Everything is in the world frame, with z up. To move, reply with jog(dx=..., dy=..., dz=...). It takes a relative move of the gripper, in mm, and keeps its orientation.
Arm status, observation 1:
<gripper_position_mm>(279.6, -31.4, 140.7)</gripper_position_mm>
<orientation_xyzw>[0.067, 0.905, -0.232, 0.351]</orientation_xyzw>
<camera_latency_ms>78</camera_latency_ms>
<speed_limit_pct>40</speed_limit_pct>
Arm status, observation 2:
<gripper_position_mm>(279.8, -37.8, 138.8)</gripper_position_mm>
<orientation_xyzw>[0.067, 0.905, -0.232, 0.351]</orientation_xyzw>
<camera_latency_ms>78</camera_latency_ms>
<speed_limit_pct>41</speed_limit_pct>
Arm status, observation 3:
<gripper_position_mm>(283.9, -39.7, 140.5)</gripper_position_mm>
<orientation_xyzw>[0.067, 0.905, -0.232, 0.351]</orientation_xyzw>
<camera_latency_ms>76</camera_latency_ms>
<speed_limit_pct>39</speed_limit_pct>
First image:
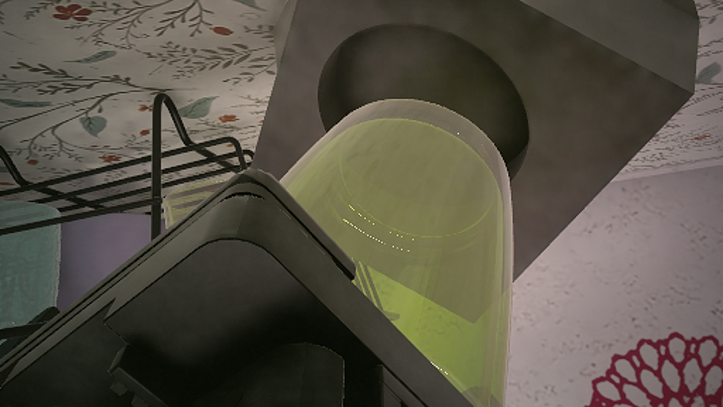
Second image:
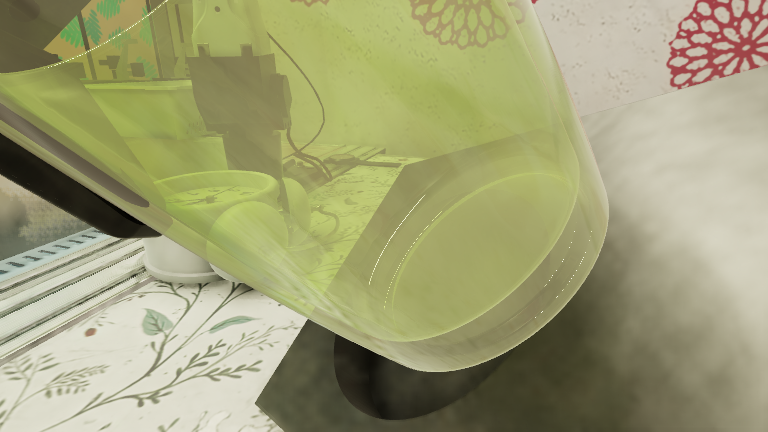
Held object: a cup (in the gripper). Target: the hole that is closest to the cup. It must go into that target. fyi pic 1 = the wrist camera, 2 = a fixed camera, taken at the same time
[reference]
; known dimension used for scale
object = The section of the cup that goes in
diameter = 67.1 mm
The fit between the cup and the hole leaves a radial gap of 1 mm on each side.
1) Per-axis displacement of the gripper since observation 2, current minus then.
(4.1, -1.9, 1.7)
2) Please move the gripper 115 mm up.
jog(dx=0.0, dy=0.0, dz=115.0)
